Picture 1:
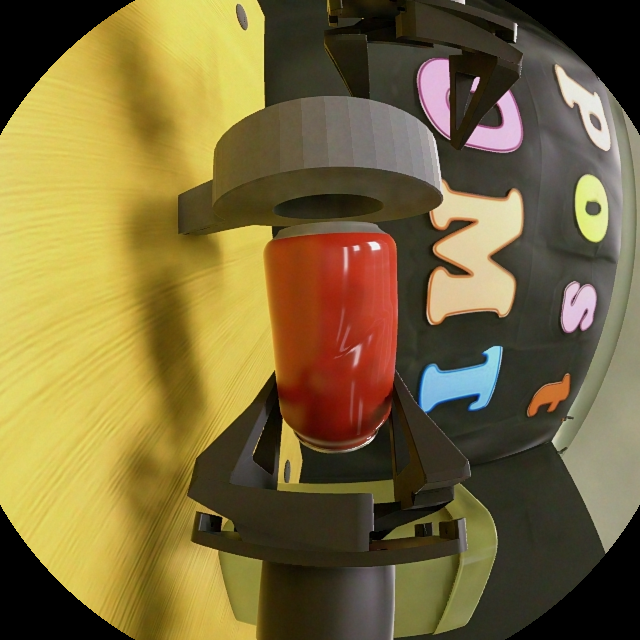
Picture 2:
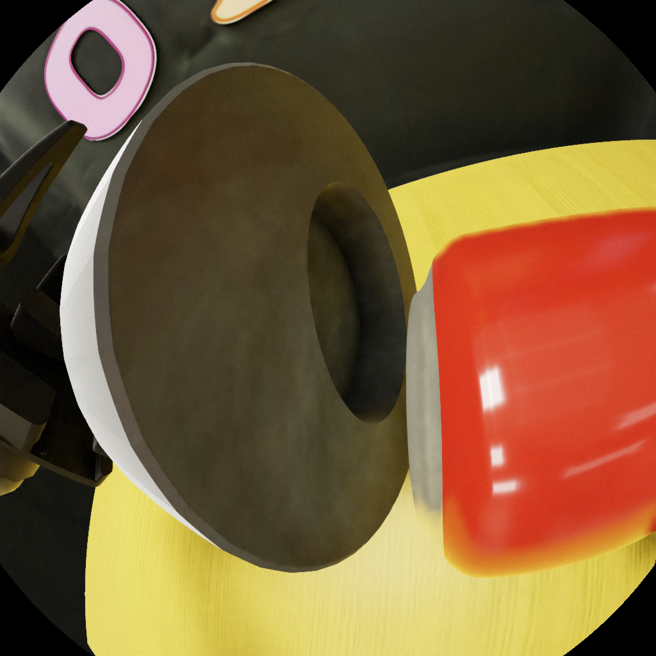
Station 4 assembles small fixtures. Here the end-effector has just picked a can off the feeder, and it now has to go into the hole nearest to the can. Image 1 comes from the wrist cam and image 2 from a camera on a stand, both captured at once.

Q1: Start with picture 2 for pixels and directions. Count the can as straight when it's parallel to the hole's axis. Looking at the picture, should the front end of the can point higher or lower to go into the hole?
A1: higher

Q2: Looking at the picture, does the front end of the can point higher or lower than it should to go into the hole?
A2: lower

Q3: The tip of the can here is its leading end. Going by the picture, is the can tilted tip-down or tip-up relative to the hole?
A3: tip-down

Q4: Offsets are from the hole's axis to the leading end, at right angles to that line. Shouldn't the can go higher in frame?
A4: Yes

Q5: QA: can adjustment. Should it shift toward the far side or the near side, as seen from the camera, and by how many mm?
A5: Far side, 17.6 mm

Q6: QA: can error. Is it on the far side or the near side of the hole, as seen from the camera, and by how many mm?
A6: Near side, 17.6 mm

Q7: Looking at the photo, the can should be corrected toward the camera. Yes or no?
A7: No

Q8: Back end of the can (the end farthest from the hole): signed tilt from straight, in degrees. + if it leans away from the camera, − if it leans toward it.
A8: 2°

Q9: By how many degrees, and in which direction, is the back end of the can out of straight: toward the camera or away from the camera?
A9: 2°, away from the camera

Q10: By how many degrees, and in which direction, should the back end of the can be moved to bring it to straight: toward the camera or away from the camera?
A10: 2°, toward the camera
